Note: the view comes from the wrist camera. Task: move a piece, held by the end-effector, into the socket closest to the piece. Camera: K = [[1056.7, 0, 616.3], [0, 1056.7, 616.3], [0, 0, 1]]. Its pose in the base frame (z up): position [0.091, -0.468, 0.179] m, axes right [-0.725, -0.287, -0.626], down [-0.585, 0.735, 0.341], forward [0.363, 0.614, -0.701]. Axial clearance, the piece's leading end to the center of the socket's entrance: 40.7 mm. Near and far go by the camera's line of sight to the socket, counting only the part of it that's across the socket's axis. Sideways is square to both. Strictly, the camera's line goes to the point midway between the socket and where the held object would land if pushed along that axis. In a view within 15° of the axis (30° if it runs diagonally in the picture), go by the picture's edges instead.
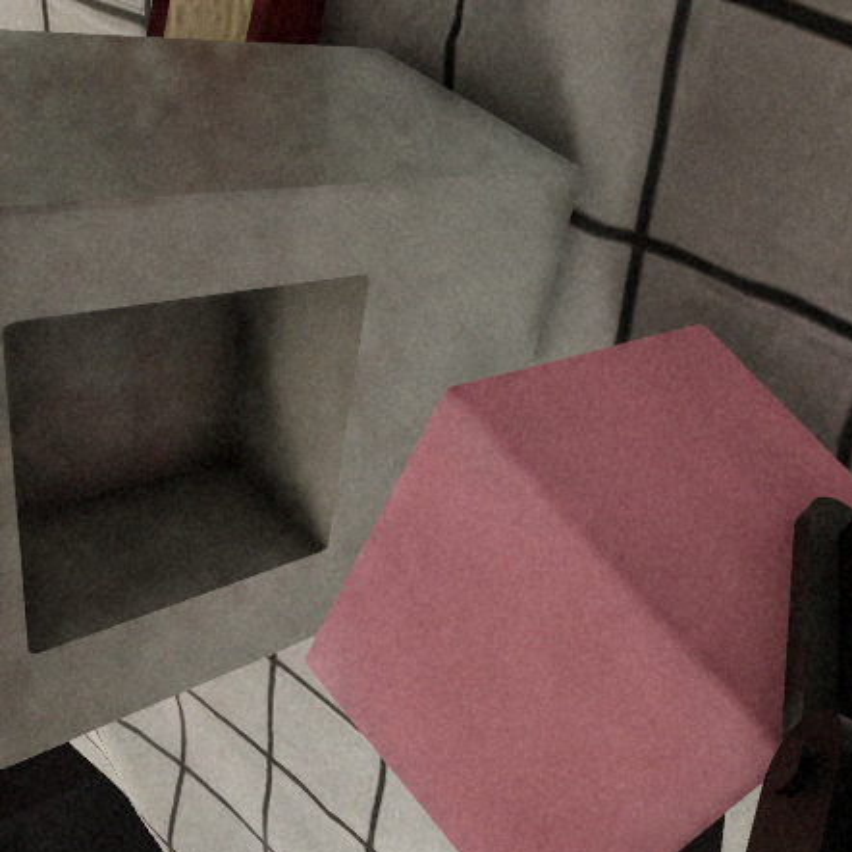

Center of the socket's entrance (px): (201, 461)
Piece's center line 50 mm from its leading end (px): (756, 773)
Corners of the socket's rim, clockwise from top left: (1, 323), (370, 272), (327, 549), (26, 657)
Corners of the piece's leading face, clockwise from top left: (443, 381), (704, 316), (539, 549), (295, 661)
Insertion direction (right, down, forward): [-0.73, -0.59, 0.36]
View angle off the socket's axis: 47°
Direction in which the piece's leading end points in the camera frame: [-0.65, -0.74, 0.17]

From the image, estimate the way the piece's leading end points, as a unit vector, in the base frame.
[0.97, -0.25, 0.04]

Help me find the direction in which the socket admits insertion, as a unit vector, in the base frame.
[1.00, 0.00, 0.00]

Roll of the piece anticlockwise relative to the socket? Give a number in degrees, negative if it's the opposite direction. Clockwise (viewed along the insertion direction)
-2

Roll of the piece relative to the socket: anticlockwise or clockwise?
Clockwise

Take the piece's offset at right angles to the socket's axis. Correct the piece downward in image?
Yes

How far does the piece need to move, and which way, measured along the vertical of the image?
24.5 mm toward the bottom

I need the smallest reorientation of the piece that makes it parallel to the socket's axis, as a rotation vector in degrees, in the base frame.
[0, 2, 15]

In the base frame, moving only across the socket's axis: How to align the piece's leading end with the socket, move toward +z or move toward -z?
+z

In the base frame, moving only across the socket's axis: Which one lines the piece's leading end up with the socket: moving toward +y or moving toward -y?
+y

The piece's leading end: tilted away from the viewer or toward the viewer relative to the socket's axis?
Toward

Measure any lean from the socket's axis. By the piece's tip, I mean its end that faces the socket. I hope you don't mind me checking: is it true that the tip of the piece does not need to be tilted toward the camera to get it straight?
Yes
